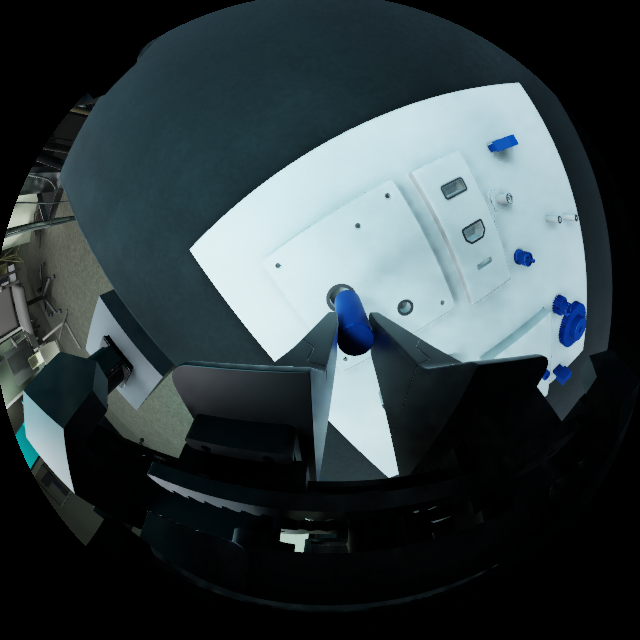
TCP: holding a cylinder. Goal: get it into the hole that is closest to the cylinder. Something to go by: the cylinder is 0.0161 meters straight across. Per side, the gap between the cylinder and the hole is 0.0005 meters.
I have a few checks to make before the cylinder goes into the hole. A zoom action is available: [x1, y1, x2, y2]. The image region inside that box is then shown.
[290, 250, 400, 360]
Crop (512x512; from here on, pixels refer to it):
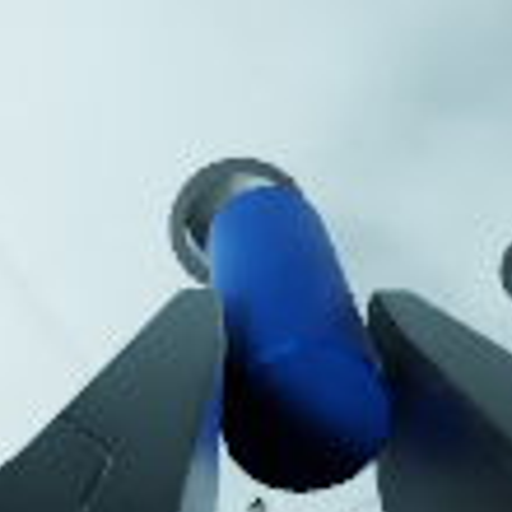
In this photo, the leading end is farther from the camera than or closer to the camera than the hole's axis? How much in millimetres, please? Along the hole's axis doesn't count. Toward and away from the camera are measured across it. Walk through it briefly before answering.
Leading end at (267, 242), hole at (240, 227)
Gap along the axis ≈ 21.0 mm
Pushed straight in, it lands at (257, 200)
Its miss has a component of 23.9 px closer to the camera
Scale that way ≈ 6.22 px/mm
Offset = 23.9 / 6.22 = 3.8 mm
=> 3.8 mm closer
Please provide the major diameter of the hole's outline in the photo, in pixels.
111
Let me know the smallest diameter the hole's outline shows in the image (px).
105
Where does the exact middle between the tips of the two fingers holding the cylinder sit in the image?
(275, 336)
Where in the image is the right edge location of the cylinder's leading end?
(326, 231)
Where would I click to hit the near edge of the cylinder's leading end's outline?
(256, 185)
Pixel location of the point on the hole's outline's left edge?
(185, 237)
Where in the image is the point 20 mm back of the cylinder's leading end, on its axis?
(280, 299)
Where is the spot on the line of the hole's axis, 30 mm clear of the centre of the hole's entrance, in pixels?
(250, 296)
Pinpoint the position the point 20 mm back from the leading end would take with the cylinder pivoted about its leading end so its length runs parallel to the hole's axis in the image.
(278, 295)
